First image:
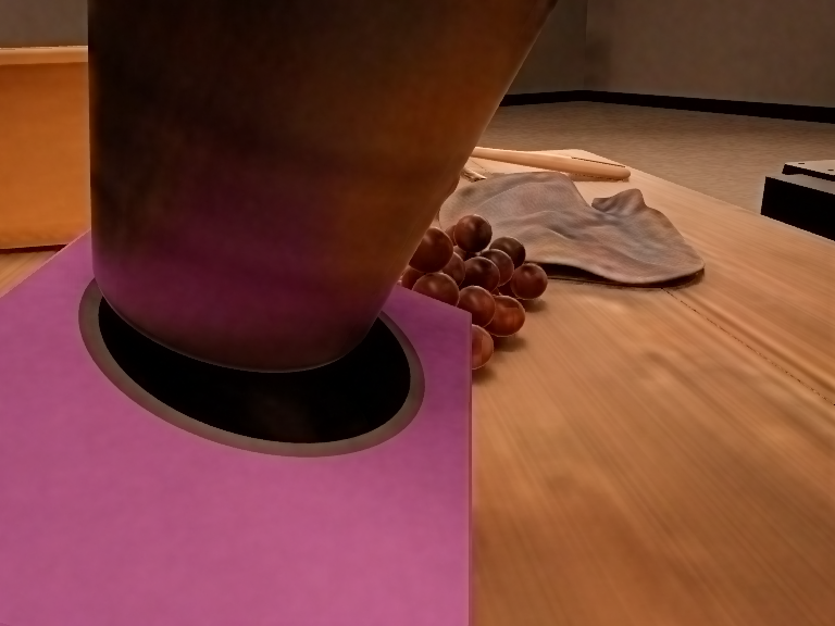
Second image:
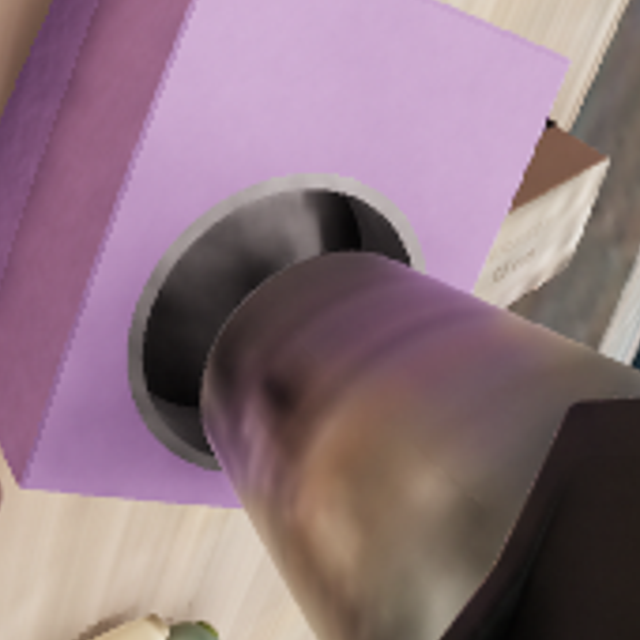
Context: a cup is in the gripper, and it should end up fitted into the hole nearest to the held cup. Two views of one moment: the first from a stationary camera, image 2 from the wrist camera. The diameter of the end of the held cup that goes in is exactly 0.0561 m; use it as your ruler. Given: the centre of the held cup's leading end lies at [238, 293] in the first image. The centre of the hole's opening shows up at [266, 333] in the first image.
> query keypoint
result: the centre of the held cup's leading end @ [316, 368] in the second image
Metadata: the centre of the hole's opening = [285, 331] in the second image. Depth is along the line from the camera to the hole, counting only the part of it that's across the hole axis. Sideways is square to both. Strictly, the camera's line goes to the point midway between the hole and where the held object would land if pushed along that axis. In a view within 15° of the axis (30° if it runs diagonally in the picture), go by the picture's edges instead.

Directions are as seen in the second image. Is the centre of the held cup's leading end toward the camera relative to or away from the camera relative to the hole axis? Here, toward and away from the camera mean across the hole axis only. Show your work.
The second image: leading end at [316, 368], hole at [285, 331]
The first image: leading end at [238, 293], hole at [266, 333]
Let g be the gap along the axis, d the offset away from the second image's camera, and s the offset downward in the second image
s ≈ 0.8 mm
In the second image it looks 9.1 mm out along the axis: 0.63 g + 0.78 d = 9.1
In the first image it looks -7.3 mm across the axis (right is positive): -0.83 d + 0.55 s = -7.3
Solving: g = 2.9 mm, d = 9.3 mm
=> away

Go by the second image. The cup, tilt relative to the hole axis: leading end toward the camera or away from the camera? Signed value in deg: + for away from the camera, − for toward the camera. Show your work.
If it were straight, the cup would be seen about 41° from end-on
It's seen about 42° from end-on
Its back end leans 42 - 41 = 1° away from the camera, so its leading end points toward the camera
=> -1

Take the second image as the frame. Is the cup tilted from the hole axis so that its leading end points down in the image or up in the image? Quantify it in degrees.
down, 1°

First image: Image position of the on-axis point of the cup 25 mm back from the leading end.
[270, 173]

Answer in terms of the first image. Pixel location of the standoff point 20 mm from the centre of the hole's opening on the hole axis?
[296, 241]

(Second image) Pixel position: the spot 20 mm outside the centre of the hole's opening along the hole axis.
[337, 382]

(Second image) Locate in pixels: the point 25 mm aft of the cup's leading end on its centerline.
[386, 433]

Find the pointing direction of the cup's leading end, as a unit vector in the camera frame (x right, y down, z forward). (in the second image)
[-0.53, -0.34, 0.78]

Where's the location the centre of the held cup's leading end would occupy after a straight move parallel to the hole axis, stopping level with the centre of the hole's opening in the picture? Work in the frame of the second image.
[309, 361]

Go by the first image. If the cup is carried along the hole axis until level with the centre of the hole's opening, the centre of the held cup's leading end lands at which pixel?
[234, 306]

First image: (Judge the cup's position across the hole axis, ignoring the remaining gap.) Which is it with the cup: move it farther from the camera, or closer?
Move it closer to the camera, 6.0 mm.

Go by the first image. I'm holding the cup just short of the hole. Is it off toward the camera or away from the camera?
It's off away from the camera.
